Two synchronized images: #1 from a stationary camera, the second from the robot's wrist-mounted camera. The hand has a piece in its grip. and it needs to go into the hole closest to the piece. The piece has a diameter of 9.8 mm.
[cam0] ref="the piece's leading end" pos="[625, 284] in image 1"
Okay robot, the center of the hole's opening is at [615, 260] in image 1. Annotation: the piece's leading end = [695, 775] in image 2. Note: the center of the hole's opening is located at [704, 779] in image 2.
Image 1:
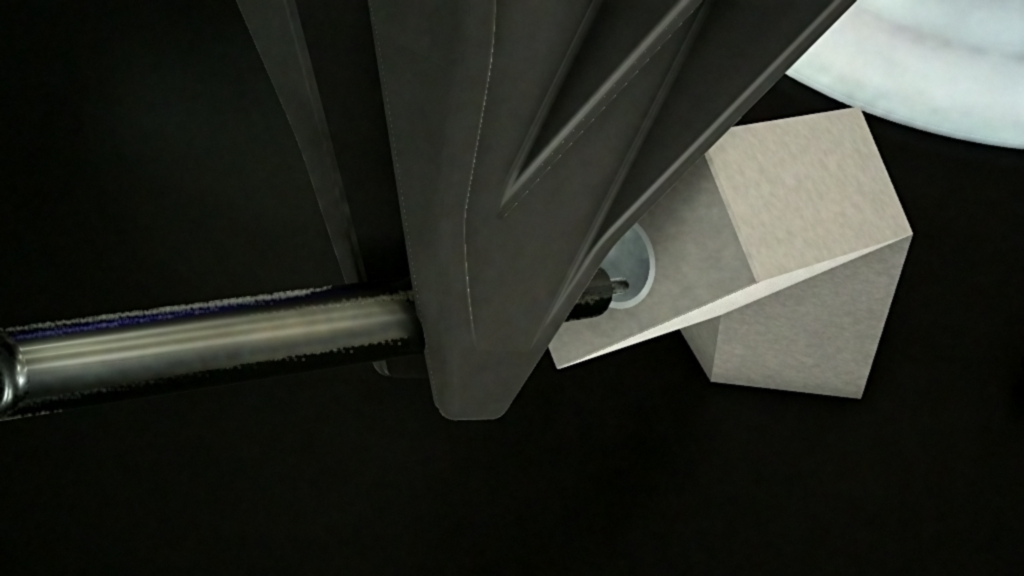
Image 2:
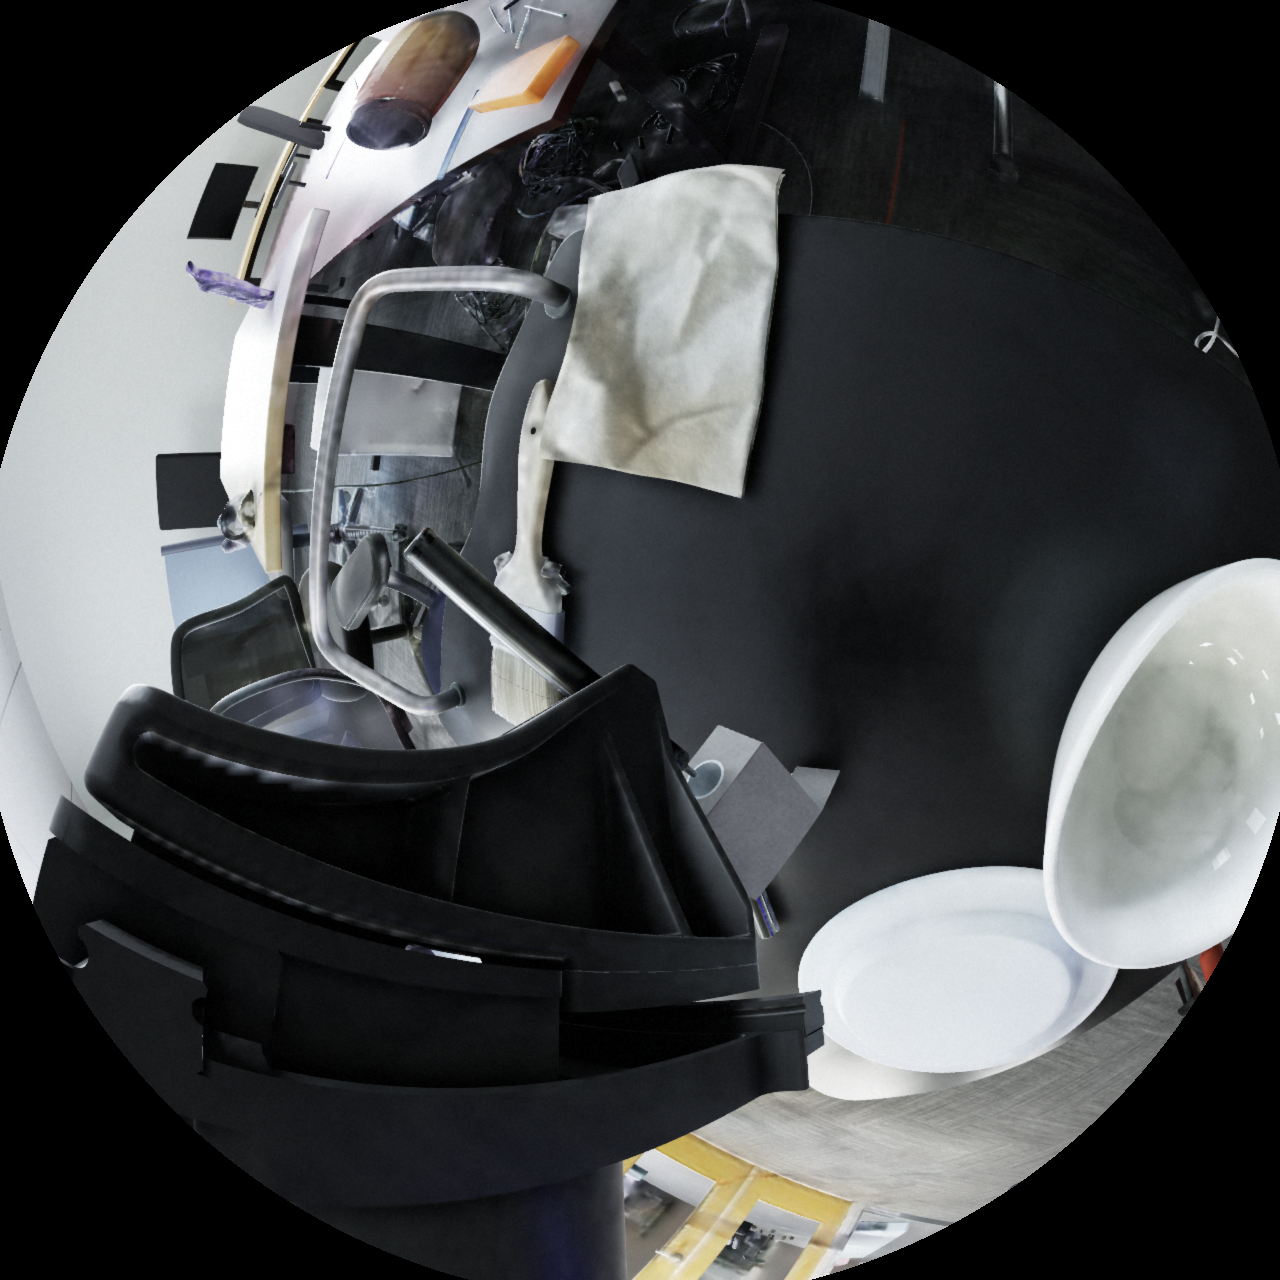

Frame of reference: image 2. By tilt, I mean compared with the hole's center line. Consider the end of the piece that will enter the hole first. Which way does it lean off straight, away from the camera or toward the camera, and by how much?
Away from the camera, 4.3°
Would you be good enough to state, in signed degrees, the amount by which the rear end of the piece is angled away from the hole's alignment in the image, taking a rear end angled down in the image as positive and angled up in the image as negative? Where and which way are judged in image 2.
+3.4°
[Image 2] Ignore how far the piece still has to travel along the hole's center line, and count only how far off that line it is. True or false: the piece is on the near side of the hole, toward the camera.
False
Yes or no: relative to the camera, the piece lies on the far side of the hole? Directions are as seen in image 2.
Yes
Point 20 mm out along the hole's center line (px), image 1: [529, 282]
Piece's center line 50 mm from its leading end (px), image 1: [396, 317]
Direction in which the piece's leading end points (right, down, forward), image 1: [0.62, -0.08, 0.78]
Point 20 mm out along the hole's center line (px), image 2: [666, 743]
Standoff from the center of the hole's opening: 0.3 mm
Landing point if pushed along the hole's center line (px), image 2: [696, 775]
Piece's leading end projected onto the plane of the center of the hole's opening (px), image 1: [627, 284]
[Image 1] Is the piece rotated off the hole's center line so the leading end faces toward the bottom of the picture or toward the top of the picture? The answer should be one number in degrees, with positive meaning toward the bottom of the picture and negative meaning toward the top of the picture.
4.3
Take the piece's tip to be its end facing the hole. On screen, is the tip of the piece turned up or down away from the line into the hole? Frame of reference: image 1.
down
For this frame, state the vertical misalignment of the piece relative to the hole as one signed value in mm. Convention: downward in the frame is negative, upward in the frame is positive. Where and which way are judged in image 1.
-3.9 mm
